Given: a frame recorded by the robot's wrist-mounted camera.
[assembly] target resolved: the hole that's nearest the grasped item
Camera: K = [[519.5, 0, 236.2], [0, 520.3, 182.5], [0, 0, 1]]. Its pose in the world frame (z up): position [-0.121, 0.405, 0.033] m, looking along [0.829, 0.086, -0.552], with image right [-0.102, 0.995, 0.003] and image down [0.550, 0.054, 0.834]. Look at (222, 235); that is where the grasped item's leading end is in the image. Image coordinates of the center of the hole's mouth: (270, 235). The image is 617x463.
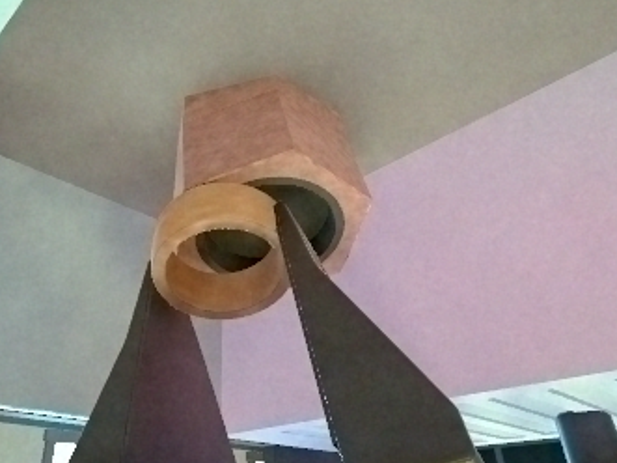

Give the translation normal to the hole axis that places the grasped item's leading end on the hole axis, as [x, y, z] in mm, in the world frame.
[2.7, 15.5, -0.2]
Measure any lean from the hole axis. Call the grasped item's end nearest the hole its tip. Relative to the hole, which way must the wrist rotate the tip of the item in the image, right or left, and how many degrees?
Left, 2 degrees
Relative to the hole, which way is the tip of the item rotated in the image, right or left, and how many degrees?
Right, 2 degrees
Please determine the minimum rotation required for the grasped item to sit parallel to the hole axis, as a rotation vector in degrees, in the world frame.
[-3, 4, -1]
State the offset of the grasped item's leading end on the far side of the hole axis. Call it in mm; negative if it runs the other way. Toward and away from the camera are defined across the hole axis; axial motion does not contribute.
-5.7
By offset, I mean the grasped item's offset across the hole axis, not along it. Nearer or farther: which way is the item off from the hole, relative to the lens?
Nearer
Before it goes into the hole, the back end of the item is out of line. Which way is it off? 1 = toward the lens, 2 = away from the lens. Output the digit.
1
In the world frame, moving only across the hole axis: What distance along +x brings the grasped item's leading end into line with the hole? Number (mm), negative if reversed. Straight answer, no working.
2.7
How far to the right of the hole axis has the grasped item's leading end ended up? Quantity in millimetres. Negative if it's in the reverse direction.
-14.7
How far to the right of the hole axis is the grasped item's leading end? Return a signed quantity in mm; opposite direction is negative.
-14.7
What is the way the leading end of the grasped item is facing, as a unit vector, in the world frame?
[0.35, -0.01, -0.94]
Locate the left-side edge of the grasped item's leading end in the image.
(156, 243)
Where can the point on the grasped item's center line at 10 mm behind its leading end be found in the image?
(223, 258)
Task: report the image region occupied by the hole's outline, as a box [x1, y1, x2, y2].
[204, 184, 336, 278]
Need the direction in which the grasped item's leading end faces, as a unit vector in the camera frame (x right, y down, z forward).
[-0.05, -0.59, 0.81]
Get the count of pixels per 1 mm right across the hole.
3.2
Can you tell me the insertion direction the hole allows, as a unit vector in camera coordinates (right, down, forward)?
[-0.09, -0.64, 0.76]
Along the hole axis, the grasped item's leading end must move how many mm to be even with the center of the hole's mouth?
2.7 mm
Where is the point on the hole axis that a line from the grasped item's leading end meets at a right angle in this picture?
(271, 241)
